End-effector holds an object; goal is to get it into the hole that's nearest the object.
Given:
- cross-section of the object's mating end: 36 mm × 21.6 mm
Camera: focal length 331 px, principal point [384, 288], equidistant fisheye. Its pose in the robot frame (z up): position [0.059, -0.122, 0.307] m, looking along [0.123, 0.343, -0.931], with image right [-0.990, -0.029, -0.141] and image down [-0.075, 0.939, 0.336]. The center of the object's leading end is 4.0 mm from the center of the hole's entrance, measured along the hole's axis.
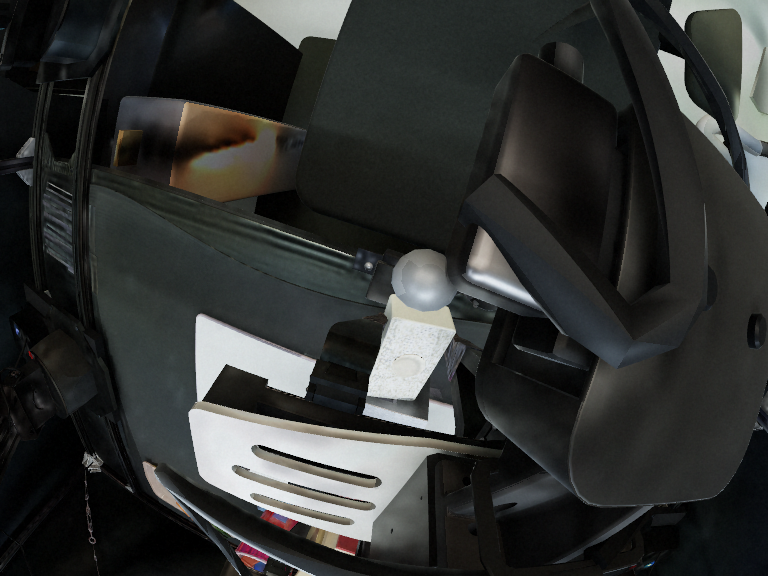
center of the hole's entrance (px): [371, 384]
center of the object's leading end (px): [388, 386]
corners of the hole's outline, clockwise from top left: [348, 366], [400, 382], [396, 403], [339, 386]
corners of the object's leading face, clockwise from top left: [363, 371], [410, 377], [413, 401], [363, 395]
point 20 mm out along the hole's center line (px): [378, 362]
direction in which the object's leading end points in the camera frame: [-0.26, 0.80, 0.55]
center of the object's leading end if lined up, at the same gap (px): [372, 380]
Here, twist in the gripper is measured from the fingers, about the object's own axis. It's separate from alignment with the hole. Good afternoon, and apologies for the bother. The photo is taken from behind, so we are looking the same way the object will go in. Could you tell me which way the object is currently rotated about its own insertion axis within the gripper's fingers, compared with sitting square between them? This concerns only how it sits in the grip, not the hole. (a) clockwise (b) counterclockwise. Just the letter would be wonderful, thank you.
b
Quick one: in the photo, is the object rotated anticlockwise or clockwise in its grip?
It's rotated anticlockwise in its grip.
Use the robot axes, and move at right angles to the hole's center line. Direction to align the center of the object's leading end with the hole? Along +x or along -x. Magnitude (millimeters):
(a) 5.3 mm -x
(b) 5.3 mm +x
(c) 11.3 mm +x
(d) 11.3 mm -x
c
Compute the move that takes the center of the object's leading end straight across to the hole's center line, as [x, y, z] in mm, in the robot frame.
[11.3, -2.7, -2.0]
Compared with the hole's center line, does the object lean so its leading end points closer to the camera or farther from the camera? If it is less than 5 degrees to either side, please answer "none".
farther
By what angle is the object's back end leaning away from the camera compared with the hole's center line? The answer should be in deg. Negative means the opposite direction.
-12
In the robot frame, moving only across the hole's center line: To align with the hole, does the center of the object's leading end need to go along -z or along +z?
-z
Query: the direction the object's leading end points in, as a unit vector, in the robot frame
[0.26, 0.94, -0.21]
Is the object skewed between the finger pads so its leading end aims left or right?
right
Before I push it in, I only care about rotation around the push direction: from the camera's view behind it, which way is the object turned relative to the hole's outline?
Counterclockwise
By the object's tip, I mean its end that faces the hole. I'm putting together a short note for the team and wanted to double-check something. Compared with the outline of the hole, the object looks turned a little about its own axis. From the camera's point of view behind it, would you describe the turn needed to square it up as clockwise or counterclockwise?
Clockwise
